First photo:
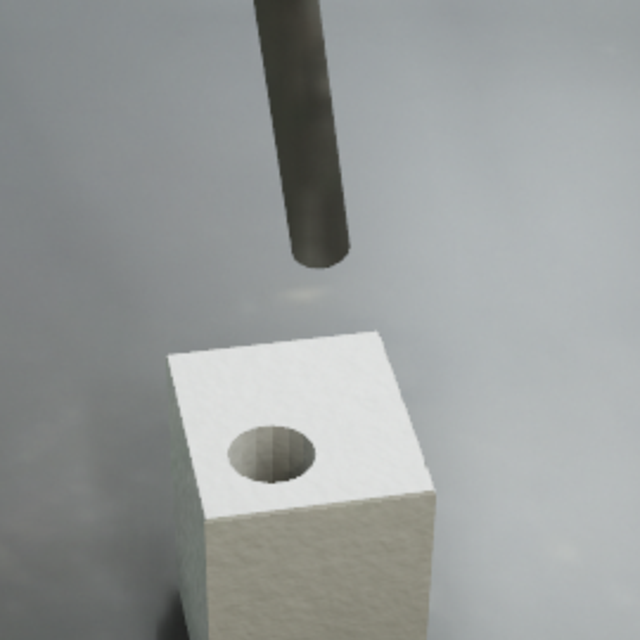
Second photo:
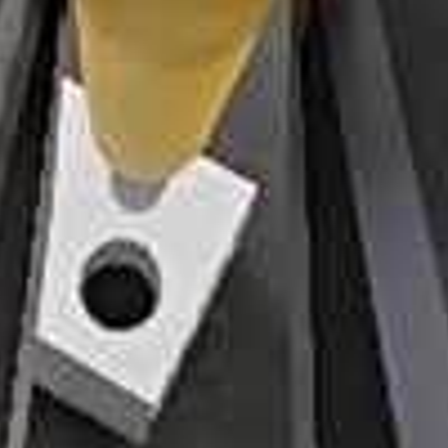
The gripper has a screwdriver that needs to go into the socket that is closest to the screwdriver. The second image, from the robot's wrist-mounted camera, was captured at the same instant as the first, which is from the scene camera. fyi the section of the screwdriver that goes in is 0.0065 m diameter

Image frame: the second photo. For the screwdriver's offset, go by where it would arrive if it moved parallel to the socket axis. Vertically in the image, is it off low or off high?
High
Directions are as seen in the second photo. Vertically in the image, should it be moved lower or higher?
Lower
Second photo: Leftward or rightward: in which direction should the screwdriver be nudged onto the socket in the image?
Leftward
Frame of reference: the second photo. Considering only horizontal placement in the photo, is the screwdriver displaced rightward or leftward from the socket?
It's displaced rightward.
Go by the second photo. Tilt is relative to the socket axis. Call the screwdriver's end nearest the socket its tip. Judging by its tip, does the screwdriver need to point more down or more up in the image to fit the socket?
down
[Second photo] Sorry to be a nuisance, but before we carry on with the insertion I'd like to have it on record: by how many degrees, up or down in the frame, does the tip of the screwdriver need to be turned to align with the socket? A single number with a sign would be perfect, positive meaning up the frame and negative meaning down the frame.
-8°
